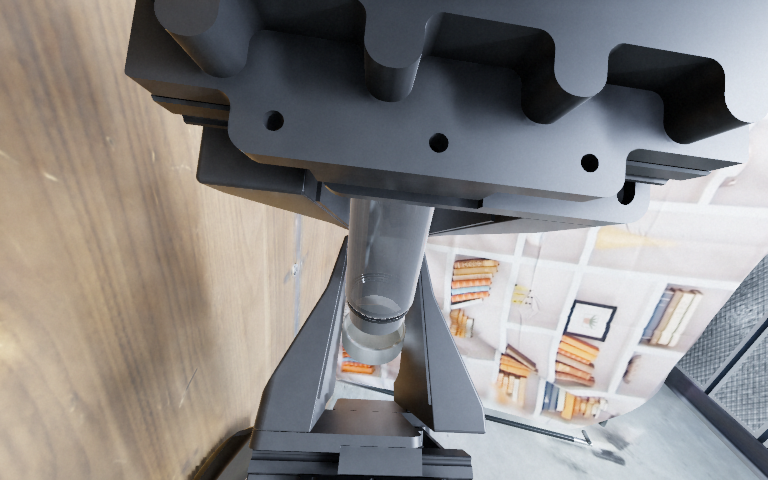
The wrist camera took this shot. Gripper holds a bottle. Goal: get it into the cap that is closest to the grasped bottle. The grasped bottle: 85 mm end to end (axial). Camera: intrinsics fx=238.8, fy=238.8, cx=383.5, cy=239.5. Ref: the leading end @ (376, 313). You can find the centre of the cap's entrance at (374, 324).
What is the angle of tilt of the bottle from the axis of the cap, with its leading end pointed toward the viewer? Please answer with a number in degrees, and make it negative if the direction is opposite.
-3

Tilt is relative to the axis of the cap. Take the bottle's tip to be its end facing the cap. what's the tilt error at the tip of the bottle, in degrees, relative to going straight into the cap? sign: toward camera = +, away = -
-3°

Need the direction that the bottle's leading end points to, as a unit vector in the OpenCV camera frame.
[-0.12, 0.88, 0.46]

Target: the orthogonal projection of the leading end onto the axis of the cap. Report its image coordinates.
(375, 315)

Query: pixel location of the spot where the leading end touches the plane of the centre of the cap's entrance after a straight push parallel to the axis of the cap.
(375, 321)

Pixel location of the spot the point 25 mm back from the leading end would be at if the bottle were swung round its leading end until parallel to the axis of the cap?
(381, 275)

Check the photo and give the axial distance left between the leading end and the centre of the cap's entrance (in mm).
6.2

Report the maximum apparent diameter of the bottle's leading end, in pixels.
54

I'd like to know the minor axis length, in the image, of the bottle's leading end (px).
40

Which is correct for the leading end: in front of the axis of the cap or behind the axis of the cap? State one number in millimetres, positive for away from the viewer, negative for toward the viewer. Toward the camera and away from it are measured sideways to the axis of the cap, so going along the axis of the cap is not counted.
1.9

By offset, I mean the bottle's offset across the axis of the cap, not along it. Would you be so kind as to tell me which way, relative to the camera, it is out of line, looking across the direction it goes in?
Away from the camera

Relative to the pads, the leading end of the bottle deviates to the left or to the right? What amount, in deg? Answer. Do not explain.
0 deg
